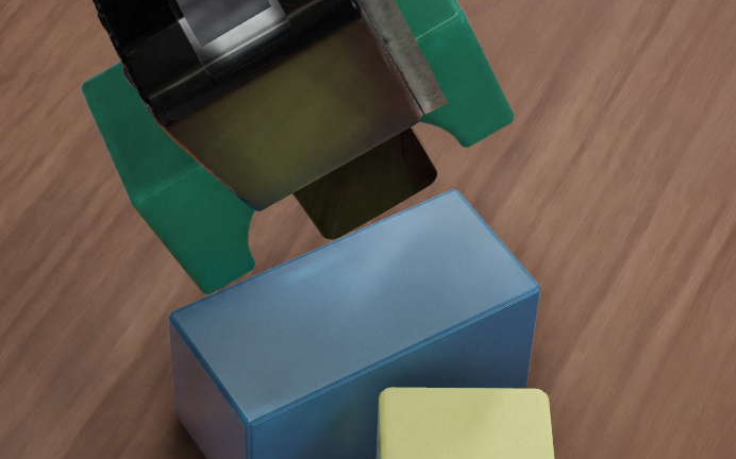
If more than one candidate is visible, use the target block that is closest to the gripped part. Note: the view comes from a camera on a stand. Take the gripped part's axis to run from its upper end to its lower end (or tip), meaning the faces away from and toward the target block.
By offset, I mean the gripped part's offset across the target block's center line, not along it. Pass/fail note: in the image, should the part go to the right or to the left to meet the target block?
To the right
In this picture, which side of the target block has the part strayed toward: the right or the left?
It has strayed toward the left.
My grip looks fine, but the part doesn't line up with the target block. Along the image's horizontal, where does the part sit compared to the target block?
To the left of it.
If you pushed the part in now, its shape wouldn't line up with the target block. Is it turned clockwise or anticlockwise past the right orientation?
It's turned clockwise past it.
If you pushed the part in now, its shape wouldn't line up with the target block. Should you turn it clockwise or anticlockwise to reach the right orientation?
Turn it anticlockwise.
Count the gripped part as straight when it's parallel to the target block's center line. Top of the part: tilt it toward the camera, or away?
Away
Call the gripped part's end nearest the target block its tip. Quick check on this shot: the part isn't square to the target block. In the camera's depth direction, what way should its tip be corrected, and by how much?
Toward the camera, 9°
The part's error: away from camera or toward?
Away from the camera.
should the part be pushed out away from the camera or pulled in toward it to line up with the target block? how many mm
pulled in toward the camera, 13 mm
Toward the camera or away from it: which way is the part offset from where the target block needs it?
Away
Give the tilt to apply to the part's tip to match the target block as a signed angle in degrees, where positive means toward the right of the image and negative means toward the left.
-21°
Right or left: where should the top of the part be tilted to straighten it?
right
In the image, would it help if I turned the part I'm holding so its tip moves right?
No
